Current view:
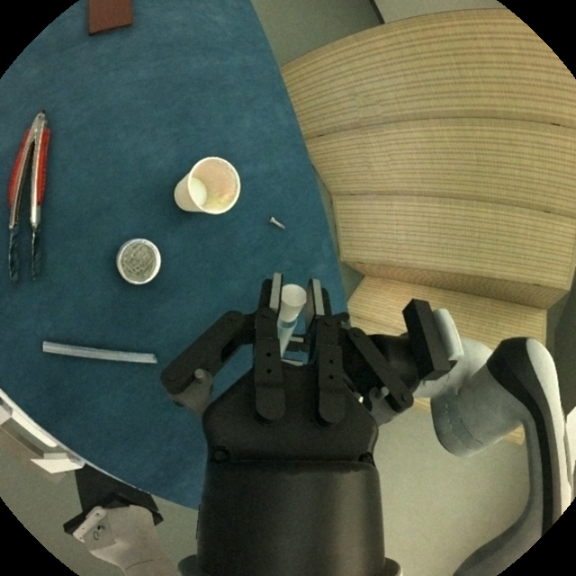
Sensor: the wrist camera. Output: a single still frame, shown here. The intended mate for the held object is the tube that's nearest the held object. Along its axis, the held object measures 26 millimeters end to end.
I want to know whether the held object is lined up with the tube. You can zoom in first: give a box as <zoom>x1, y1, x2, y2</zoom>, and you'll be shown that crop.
<zoom>230, 270, 330, 370</zoom>
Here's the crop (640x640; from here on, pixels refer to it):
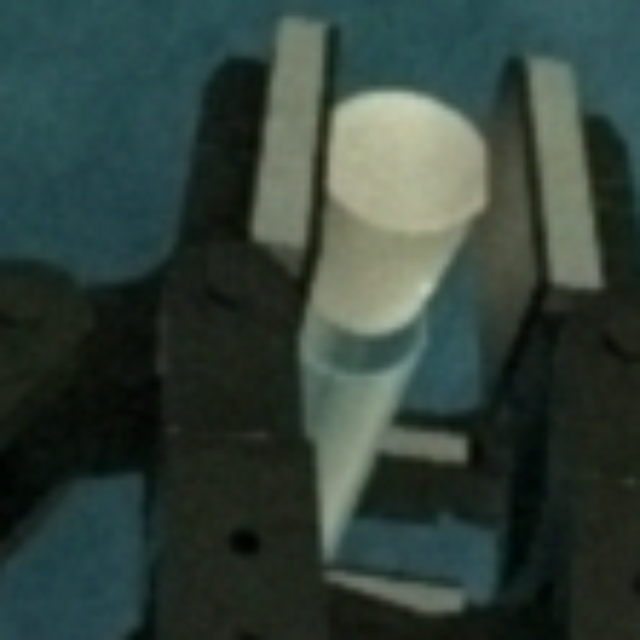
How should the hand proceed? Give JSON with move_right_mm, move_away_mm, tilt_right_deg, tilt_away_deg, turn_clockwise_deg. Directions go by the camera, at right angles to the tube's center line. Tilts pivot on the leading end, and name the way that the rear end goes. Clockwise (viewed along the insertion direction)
{"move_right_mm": 0.0, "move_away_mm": 6.5, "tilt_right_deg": 1, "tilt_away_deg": 2, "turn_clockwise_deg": 0}
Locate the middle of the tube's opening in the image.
[353, 314]
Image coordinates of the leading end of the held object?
[363, 286]
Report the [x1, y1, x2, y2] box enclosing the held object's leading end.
[304, 237, 422, 337]
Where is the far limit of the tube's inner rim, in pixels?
[371, 264]
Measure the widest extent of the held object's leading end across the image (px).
120 px
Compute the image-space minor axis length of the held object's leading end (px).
97 px
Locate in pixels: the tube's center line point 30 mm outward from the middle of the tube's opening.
[401, 176]
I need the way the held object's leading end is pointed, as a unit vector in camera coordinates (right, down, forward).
[-0.18, 0.65, 0.74]
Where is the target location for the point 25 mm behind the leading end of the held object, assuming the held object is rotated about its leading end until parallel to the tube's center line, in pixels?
[407, 160]
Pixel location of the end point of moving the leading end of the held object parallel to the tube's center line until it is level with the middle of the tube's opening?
[340, 350]
